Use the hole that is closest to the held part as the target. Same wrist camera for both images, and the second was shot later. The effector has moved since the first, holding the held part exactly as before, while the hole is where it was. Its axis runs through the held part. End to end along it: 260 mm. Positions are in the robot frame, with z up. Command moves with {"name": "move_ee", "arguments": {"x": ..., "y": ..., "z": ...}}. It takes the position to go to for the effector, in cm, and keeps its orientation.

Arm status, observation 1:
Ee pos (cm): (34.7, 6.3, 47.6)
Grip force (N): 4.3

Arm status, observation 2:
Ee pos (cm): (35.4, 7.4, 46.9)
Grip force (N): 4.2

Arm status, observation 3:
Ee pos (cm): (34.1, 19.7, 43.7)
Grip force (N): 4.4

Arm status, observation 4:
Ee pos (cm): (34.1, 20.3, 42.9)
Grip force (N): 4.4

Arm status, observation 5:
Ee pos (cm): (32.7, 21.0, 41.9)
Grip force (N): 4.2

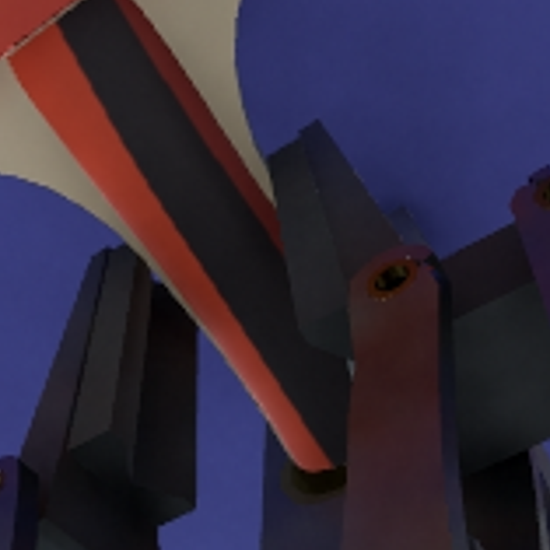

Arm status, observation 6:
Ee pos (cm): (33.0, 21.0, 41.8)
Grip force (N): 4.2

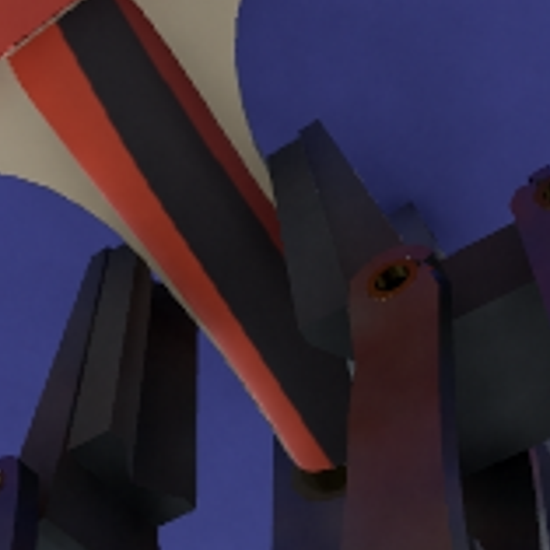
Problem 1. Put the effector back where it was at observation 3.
{"name": "move_ee", "arguments": {"x": 34.1, "y": 19.7, "z": 43.7}}
